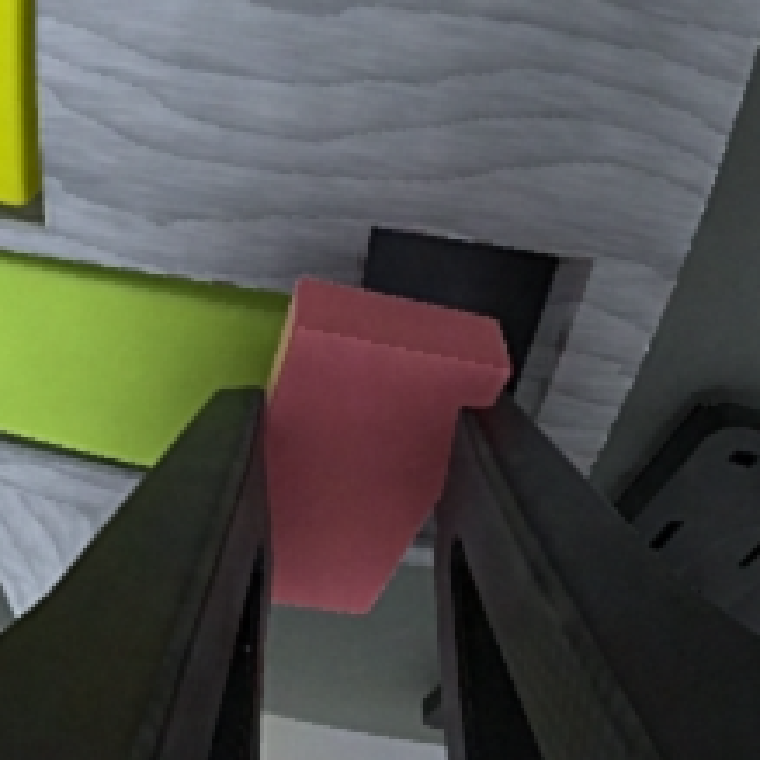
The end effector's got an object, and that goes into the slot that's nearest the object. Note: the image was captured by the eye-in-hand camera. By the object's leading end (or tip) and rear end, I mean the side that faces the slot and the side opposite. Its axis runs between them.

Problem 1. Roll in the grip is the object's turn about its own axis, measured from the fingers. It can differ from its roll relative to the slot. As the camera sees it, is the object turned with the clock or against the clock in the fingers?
with
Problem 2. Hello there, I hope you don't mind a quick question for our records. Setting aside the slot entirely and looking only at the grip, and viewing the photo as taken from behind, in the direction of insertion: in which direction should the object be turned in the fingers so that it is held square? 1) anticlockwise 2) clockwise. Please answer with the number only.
1
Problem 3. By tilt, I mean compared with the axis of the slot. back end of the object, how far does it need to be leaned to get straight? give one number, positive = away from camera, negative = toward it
-2.7°
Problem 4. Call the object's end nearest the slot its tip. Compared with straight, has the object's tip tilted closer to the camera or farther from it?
Closer to the camera.
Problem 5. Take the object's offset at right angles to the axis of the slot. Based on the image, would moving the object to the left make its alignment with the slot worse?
Yes
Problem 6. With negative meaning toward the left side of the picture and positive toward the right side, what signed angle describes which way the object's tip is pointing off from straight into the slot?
-4.8°
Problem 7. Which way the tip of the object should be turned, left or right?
It should be turned to the right.
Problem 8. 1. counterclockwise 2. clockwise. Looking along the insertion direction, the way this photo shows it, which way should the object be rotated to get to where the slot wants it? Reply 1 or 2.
1
